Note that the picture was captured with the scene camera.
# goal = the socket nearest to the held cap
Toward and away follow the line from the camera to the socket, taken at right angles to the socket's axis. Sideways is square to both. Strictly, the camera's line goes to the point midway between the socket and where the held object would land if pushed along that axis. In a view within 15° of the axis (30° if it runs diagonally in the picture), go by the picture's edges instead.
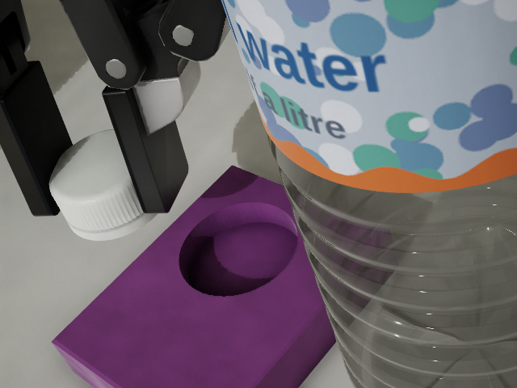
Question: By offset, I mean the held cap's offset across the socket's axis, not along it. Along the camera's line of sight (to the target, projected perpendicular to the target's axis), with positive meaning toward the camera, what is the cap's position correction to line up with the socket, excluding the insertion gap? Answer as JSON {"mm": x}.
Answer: {"mm": 12.0}
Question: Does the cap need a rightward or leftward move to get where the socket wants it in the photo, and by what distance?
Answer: Rightward, 24.8 mm
